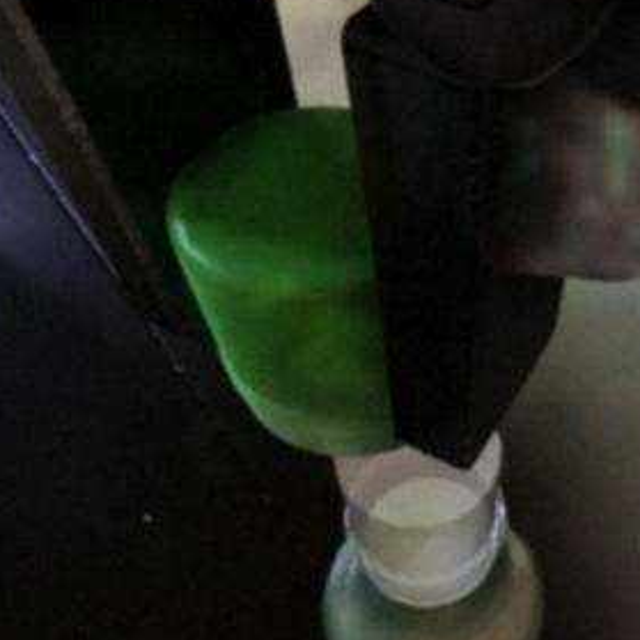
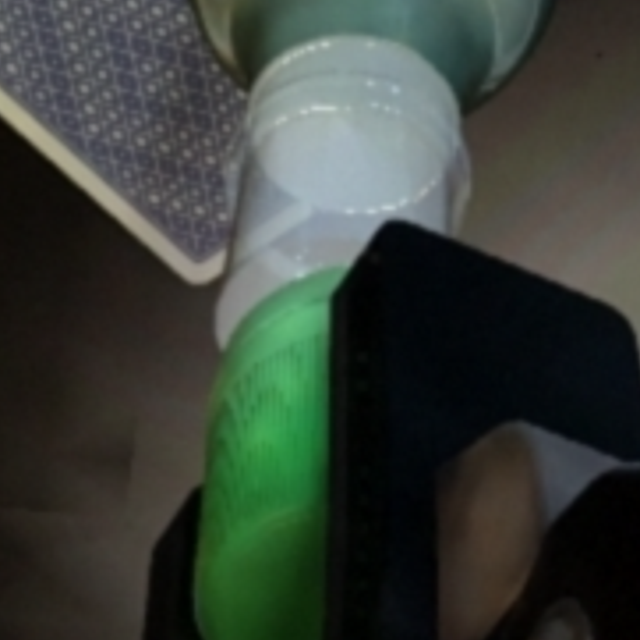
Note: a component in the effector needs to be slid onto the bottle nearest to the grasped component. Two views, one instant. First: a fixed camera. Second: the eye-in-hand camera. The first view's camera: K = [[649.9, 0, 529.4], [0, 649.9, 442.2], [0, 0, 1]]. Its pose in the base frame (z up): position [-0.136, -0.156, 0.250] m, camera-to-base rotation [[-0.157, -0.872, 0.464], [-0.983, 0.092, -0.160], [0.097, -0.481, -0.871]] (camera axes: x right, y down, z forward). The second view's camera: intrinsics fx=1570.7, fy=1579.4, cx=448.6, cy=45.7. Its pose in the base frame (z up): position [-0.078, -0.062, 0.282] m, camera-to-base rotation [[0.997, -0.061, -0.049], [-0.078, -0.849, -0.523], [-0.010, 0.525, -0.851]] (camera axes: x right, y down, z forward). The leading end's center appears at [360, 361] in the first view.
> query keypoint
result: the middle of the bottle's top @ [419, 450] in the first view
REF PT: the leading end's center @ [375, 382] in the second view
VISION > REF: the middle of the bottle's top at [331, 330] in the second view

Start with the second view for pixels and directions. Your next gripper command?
Tilt the component's tail end 3° to the left, pivoting on its leading end. Move the component 4.1 mm to the left and 6.3 mm away from the viewer. Then guide it straight on.
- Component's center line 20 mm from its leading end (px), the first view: [330, 213]
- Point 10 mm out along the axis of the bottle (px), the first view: [414, 408]
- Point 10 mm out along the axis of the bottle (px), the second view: [322, 412]
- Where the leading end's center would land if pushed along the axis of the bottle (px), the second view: [382, 279]
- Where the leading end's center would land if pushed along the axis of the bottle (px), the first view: [373, 419]
